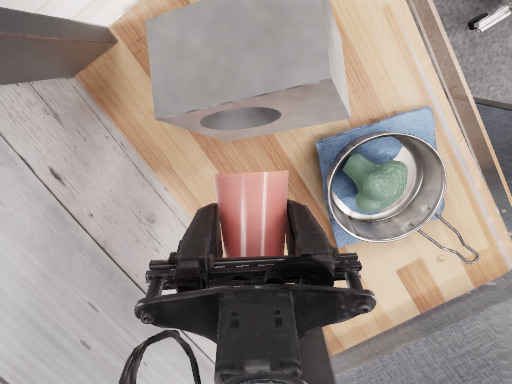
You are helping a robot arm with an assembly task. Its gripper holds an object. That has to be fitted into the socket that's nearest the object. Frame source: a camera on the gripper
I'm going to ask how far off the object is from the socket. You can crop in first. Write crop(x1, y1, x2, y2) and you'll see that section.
crop(160, 60, 420, 320)
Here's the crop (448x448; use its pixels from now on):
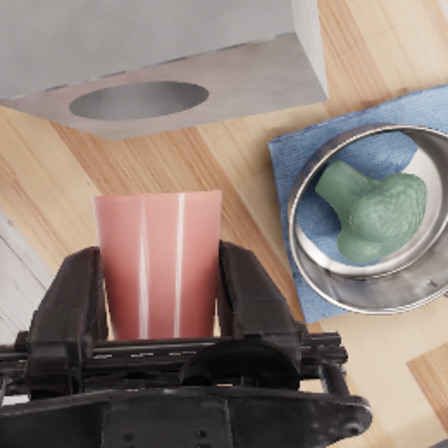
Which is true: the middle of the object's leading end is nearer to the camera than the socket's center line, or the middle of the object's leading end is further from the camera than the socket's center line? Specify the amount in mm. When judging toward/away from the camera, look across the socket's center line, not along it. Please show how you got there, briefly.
Leading end at (156, 193), socket at (139, 103)
Gap along the axis ≈ 29.7 mm
Pushed straight in, it lands at (147, 104)
Its miss has a component of 2.4 px further from the camera
Scale that way ≈ 0.77 px/mm
Offset = 2.4 / 0.77 = 3.1 mm
Answer: Further, 3.1 mm
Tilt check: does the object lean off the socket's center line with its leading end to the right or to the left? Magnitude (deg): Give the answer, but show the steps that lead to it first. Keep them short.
Leading end at (156, 193)
30 mm back along its center line: (161, 283)
If it were straight, that would be at (166, 284)
The difference has a component of 5.5 px to the left
At about 3.03 px/mm, that's 5.5 / 3.03 = 1.8 mm
Its back end leans asin(1.8 / 30) = 3° that way, so its leading end points to the right
Answer: Right, 3°
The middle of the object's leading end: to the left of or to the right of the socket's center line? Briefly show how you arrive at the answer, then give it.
Leading end at (156, 193), socket at (139, 103)
Gap along the axis ≈ 29.7 mm
Pushed straight in, it lands at (147, 104)
Its miss has a component of 7.5 px to the right
Scale that way ≈ 3.04 px/mm
Offset = 7.5 / 3.04 = 2.5 mm
Answer: Right
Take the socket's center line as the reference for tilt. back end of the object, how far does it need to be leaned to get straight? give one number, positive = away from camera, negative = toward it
-5°
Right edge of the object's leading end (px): (221, 190)
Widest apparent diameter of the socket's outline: 141 px
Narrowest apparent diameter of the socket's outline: 36 px
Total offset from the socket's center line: 4.0 mm
